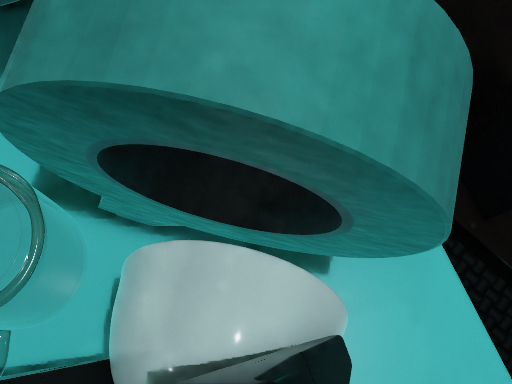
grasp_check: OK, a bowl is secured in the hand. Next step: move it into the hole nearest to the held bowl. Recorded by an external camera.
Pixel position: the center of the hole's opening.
[219, 196]

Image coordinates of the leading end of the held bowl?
[233, 299]

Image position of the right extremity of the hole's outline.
[338, 228]

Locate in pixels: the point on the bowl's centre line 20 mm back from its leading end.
[220, 353]

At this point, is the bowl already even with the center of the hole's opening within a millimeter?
no

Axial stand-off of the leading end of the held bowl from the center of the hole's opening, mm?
31 mm

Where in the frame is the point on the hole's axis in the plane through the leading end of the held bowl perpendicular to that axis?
[194, 285]

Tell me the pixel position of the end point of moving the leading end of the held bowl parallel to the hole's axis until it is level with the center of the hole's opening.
[253, 219]

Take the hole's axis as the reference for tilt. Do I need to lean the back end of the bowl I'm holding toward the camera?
No.

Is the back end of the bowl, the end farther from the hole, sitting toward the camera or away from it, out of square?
Toward the camera

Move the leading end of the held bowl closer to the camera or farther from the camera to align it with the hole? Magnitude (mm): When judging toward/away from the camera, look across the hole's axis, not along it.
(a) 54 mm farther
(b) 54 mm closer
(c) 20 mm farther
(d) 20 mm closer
d
